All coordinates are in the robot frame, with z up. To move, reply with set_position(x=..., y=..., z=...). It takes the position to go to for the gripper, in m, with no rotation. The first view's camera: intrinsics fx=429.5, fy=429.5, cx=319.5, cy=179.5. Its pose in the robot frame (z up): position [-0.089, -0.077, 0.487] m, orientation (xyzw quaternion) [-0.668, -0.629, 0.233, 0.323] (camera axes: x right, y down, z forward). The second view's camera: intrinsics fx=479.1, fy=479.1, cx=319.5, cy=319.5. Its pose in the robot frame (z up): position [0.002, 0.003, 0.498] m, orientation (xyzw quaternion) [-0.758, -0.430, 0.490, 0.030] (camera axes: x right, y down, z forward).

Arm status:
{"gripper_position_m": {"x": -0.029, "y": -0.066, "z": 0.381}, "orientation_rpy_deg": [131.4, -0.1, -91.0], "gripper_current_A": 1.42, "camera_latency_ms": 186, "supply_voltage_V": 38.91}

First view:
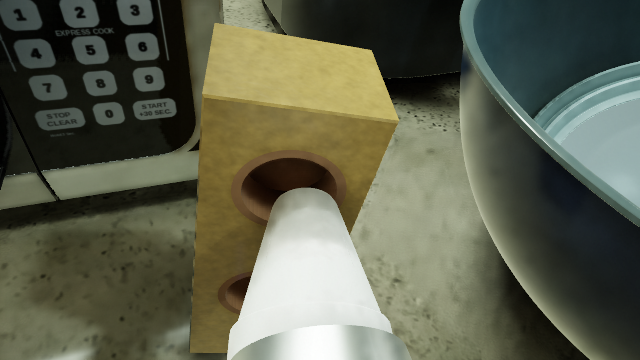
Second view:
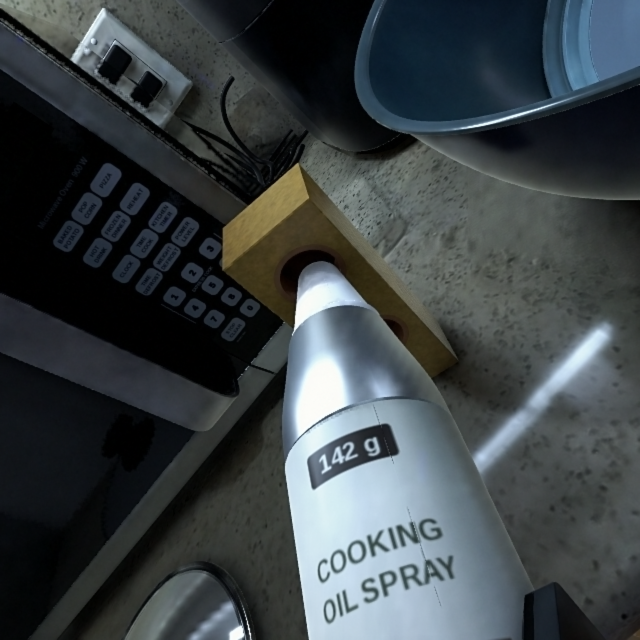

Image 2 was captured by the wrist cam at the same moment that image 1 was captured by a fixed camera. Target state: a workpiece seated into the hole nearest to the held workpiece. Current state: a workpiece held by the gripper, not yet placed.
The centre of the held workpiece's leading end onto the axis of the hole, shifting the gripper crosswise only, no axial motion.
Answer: set_position(x=-0.029, y=-0.070, z=0.381)
